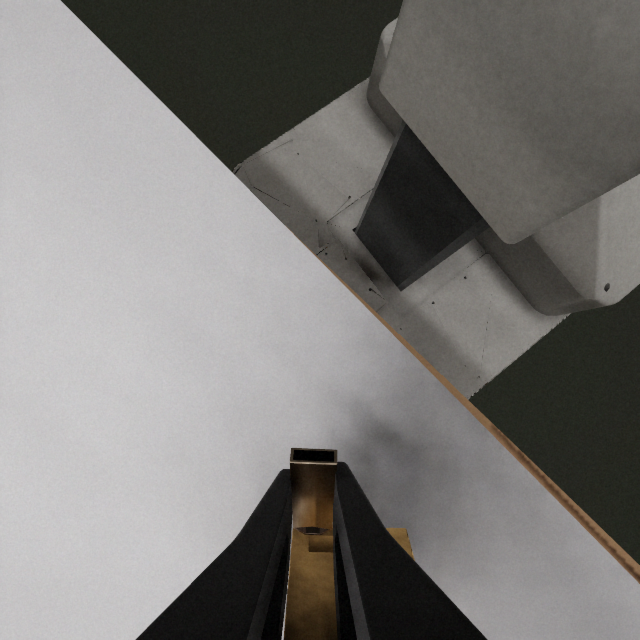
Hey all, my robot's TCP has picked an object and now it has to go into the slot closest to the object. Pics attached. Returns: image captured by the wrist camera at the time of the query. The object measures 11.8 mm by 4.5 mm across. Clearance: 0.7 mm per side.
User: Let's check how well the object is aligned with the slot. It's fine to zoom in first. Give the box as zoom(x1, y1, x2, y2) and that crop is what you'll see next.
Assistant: zoom(200, 400, 420, 620)
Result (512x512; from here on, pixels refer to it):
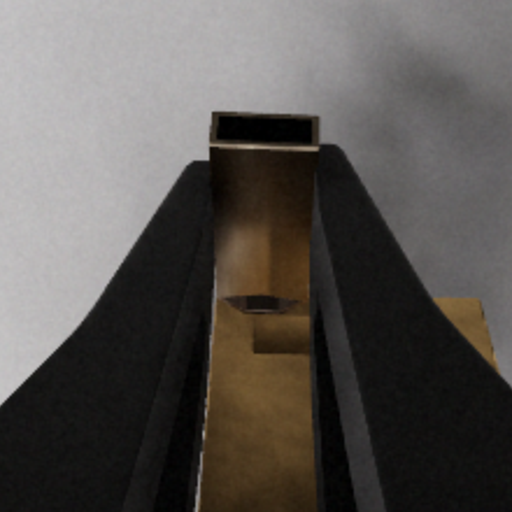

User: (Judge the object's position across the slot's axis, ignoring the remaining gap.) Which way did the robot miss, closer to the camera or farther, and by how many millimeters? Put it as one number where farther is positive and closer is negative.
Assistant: +3.2 mm

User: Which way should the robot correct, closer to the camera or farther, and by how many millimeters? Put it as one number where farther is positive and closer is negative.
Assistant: -3.2 mm

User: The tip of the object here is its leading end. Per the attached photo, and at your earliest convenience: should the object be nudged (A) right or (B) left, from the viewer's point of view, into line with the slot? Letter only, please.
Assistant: A

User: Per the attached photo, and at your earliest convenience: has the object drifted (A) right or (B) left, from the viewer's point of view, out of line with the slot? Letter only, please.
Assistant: B

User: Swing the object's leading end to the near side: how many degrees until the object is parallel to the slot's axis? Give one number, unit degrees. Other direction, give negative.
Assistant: 19

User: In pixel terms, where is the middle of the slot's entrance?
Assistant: x=303, y=334

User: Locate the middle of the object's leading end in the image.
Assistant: x=262, y=297

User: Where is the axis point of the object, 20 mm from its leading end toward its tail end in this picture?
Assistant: x=263, y=216

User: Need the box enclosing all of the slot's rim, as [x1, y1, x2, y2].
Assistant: [252, 314, 356, 355]

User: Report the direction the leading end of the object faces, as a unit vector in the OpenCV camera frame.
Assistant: [-0.02, 0.81, 0.59]

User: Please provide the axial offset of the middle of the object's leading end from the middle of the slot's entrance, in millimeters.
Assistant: 2.4

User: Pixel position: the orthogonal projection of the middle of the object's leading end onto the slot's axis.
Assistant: x=304, y=320

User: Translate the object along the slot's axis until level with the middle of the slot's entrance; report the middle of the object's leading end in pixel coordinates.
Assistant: x=262, y=312

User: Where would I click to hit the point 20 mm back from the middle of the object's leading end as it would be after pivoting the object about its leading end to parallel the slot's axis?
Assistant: x=266, y=171
